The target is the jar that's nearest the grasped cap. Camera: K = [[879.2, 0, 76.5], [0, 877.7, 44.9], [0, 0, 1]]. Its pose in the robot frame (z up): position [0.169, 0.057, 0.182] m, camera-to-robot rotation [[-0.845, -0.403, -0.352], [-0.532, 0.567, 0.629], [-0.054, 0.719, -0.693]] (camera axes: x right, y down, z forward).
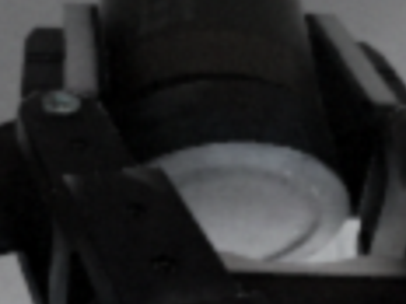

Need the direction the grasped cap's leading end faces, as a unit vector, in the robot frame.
[0.07, 0.03, -1.00]
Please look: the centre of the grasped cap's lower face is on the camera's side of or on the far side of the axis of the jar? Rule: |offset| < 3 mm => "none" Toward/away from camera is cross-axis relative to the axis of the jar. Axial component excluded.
none
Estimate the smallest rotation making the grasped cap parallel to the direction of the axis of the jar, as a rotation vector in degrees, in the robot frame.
[-2, 4, 0]
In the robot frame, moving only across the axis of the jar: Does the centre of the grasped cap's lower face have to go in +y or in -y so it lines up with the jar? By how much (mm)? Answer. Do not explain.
0.7 mm +y
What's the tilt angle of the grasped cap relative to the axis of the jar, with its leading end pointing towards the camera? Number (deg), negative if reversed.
+1.4
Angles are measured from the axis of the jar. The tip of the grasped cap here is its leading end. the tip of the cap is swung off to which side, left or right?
left
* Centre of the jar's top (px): (206, 151)
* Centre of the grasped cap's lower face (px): (210, 157)
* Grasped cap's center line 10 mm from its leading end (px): (217, 207)
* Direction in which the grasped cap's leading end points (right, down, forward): [-0.02, -0.73, 0.68]
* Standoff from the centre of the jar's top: 1.7 mm
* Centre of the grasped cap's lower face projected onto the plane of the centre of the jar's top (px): (209, 149)
